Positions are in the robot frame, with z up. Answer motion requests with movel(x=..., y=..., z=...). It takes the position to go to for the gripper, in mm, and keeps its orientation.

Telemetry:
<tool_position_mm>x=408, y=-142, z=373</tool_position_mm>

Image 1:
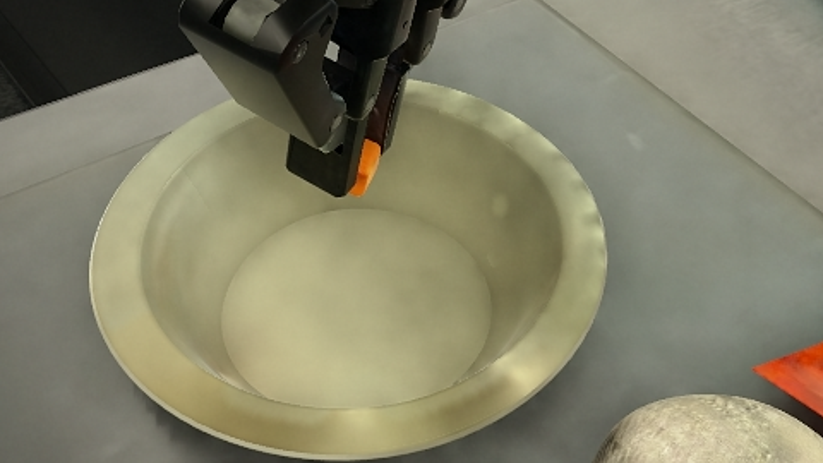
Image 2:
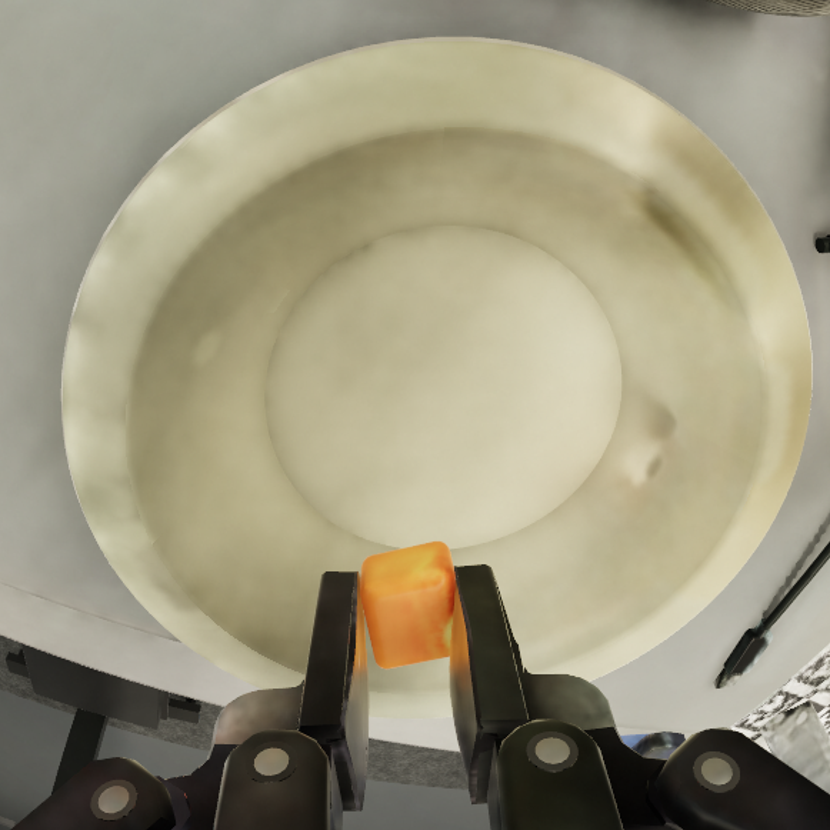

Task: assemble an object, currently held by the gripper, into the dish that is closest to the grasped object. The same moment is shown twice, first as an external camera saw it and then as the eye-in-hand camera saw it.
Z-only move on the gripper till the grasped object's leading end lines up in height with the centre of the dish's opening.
movel(x=408, y=-142, z=364)
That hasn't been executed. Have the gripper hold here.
movel(x=408, y=-142, z=373)
